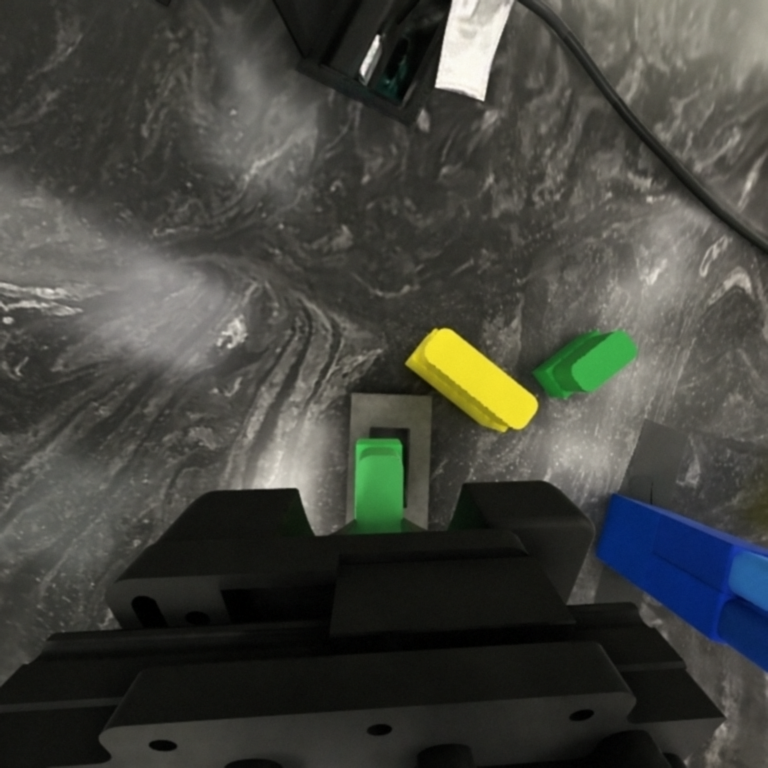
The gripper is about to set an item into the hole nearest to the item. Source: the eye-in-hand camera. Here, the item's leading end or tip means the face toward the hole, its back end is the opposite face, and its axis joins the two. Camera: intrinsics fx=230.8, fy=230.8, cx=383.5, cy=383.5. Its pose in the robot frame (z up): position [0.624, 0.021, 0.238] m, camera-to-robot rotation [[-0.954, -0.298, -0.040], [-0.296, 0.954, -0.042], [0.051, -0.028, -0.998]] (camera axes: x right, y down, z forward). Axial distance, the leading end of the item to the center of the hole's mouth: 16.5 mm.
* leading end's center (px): (378, 480)
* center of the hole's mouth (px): (388, 467)
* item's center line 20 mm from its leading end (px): (378, 492)
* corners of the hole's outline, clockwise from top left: (369, 426), (410, 428), (407, 508), (366, 507)
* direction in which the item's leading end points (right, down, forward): [-0.05, 0.03, 1.00]
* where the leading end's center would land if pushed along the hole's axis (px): (377, 473)
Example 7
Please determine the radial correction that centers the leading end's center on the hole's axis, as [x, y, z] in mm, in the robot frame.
[-7.2, -6.7, 0.0]
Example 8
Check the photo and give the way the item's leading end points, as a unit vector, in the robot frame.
[0.00, 0.00, -1.00]
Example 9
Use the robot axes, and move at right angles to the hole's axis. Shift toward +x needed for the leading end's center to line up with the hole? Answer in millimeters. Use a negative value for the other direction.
-7.2
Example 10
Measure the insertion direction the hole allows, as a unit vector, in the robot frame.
[0.00, 0.00, -1.00]
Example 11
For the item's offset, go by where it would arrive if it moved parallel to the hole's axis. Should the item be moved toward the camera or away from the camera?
toward the camera
